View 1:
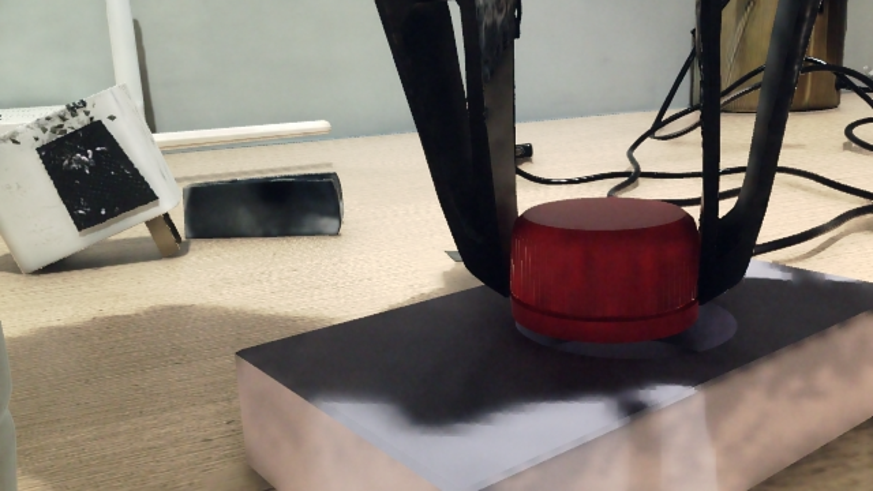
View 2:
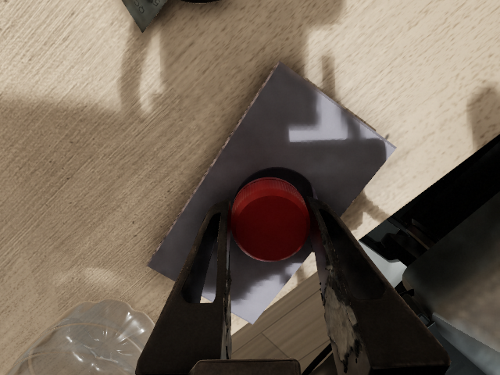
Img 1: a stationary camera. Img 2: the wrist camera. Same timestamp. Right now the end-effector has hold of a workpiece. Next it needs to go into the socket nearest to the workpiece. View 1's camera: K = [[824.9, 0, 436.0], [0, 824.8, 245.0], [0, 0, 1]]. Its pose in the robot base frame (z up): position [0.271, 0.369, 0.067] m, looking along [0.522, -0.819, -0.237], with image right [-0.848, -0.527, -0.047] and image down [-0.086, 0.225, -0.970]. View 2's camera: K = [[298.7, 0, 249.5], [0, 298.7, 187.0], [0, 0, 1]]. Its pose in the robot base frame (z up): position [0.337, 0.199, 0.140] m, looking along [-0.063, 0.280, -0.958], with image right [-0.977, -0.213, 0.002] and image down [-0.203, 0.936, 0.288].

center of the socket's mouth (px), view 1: (622, 318)
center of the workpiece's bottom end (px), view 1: (603, 310)
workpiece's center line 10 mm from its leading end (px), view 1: (602, 253)
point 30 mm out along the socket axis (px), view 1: (623, 140)
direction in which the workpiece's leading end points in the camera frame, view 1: [0.05, 0.97, 0.24]
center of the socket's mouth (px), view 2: (275, 208)
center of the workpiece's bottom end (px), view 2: (268, 212)
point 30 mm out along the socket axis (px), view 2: (283, 240)
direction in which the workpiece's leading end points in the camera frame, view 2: [0.00, -0.29, 0.96]
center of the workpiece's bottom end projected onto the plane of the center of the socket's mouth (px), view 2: (268, 210)
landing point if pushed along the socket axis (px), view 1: (603, 319)

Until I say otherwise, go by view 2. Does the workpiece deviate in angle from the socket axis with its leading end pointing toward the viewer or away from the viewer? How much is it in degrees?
0°
